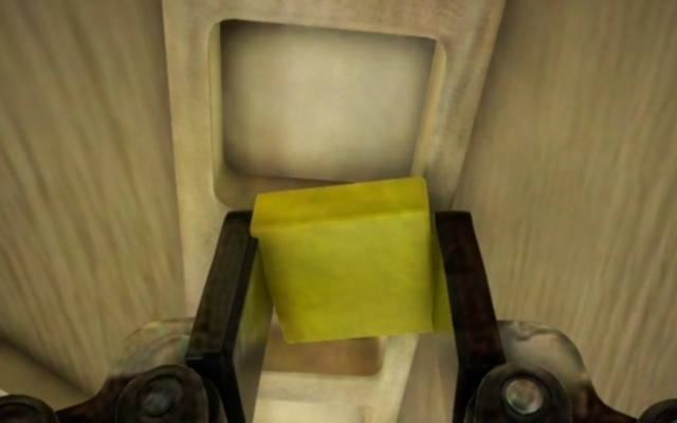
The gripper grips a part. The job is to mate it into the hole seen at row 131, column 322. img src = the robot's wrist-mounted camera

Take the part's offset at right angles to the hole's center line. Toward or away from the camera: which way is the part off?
Away from the camera
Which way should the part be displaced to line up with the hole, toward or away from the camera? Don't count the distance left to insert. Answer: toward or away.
toward
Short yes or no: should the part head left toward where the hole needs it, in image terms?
Yes
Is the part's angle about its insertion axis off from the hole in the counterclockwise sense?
Yes.
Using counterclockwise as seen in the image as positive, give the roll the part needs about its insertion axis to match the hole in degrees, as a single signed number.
-15
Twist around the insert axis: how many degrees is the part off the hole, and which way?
15°, counterclockwise
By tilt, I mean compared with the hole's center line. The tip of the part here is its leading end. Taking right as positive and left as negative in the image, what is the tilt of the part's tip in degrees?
2°
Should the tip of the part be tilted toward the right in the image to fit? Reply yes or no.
no
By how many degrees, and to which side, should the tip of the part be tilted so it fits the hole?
2° to the left
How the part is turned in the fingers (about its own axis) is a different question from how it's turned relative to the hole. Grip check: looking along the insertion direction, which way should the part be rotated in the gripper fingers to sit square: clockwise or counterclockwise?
Clockwise
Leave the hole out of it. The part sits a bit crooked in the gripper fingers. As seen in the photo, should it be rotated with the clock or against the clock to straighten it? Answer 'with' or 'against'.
with
